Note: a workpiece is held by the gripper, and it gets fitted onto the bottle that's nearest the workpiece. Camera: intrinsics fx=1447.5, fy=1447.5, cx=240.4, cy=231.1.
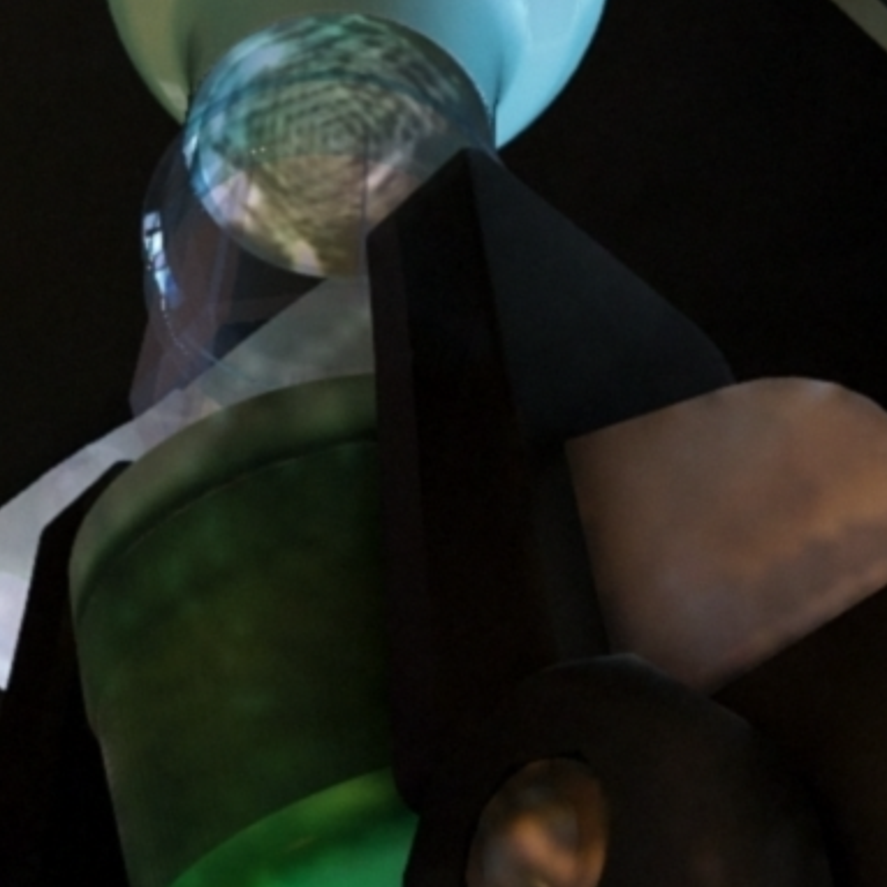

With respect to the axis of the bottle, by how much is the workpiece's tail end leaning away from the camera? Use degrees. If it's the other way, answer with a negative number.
11

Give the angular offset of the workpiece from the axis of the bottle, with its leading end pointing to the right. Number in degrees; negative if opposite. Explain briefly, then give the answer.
Leading end at [308, 530]
10 mm back along its center line: [362, 702]
If it were straight, that would be at [297, 682]
The difference has a component of 67.8 px to the right
At about 21.13 px/mm, that's 67.8 / 21.13 = 3.2 mm
Its tail end leans asin(3.2 / 10) = 19° that way, so its leading end points to the left
So: -19

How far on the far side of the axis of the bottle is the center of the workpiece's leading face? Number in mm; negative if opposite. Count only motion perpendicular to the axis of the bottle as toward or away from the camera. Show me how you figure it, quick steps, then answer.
Leading end at [308, 530], bottle at [314, 437]
Gap along the axis ≈ 5.2 mm
Pushed straight on, it lands at [314, 464]
Its miss has a component of 26.9 px further from the camera
Scale that way ≈ 13.64 px/mm
Offset = 26.9 / 13.64 = 2.0 mm
So: 2.0
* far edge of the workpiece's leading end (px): [285, 657]
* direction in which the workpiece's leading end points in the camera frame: [-0.23, -0.68, 0.69]
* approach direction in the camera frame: [0.10, -0.54, 0.83]
